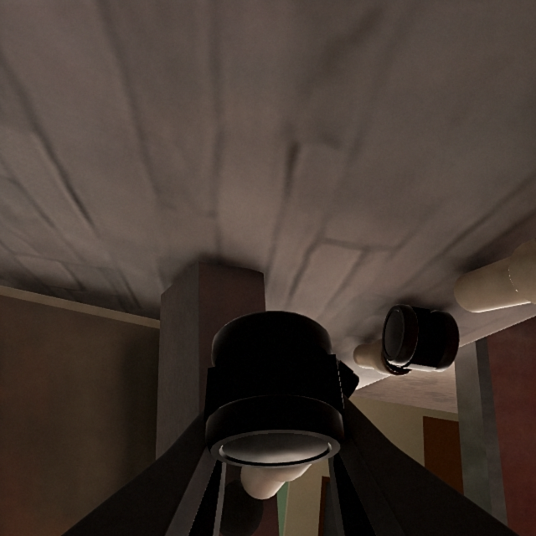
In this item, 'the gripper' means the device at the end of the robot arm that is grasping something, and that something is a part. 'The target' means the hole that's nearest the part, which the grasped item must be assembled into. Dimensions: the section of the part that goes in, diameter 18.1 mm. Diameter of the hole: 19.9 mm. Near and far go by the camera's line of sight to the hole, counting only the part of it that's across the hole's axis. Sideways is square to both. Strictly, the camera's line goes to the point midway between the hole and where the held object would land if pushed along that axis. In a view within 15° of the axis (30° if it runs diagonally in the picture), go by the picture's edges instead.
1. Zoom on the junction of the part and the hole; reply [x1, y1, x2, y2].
[140, 236, 440, 536]
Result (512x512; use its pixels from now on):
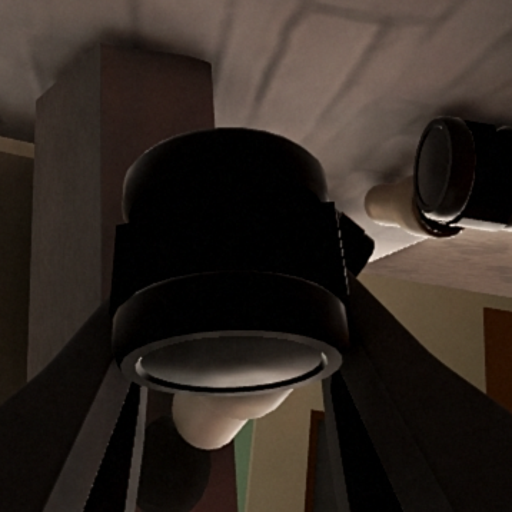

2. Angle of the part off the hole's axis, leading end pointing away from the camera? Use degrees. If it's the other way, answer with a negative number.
25

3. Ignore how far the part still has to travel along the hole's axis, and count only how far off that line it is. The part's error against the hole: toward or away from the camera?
Away

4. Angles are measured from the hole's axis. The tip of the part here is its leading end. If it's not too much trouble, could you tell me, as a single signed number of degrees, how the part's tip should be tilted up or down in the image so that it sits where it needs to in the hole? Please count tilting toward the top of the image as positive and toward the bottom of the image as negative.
+12°

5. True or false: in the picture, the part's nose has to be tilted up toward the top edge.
True

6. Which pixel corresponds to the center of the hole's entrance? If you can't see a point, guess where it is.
(171, 466)

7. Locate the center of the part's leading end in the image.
(207, 409)

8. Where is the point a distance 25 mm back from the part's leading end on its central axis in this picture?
(227, 377)

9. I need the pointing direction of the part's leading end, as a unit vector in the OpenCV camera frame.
[-0.17, 0.64, 0.75]

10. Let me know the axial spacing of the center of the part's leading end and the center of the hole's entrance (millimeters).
4.0 mm

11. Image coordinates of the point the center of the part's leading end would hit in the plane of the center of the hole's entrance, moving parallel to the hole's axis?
(198, 407)
